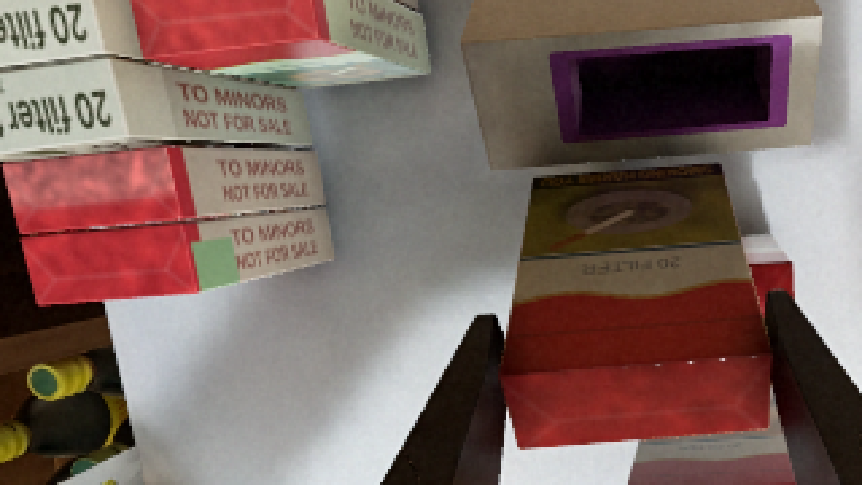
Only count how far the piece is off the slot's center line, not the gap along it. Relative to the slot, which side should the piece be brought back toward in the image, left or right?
Right
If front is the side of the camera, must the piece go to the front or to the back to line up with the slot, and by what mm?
To the front, 29 mm.
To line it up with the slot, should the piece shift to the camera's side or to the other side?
the camera's side
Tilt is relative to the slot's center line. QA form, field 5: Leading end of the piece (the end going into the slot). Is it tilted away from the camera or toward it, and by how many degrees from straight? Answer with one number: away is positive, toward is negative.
5°
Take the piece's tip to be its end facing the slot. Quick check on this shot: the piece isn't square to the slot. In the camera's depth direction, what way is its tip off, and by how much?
Away from the camera, 5°
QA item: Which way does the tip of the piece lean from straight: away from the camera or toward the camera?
The tip leans 5° away from the camera.
